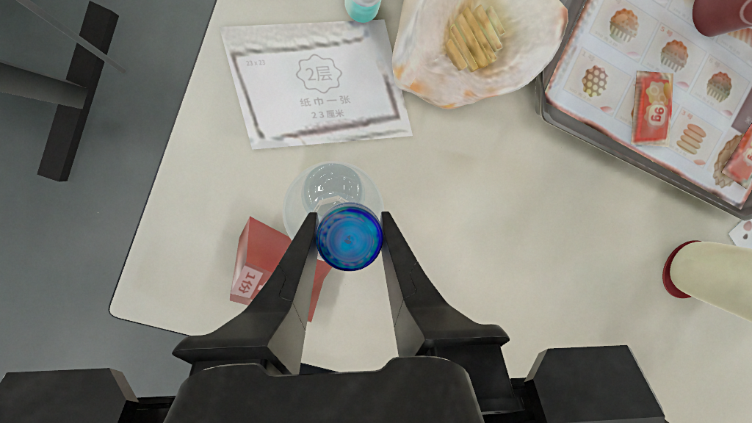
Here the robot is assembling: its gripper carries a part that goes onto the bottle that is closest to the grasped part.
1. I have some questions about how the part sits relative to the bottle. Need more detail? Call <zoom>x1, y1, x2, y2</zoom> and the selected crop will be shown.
<zoom>250, 150, 390, 290</zoom>
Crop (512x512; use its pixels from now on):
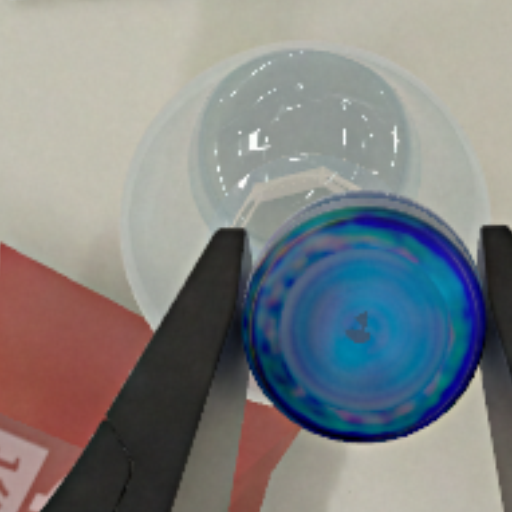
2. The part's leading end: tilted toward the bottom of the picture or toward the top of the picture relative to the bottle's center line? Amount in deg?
up, 0.1°
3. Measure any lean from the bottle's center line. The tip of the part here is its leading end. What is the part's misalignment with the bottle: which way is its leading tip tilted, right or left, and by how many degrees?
Right, 3.7 degrees
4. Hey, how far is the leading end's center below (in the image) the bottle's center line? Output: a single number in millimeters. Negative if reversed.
3.6
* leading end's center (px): (365, 301)
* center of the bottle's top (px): (312, 269)
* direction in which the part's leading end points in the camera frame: [-0.08, -0.17, 0.98]
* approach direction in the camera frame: [-0.14, -0.17, 0.98]
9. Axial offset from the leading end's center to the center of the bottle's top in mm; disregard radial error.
Unclear when looking along the axis: roughly 0 to 14 mm. A side view would settle it.
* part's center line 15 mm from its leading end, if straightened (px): (372, 329)
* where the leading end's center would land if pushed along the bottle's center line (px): (363, 292)
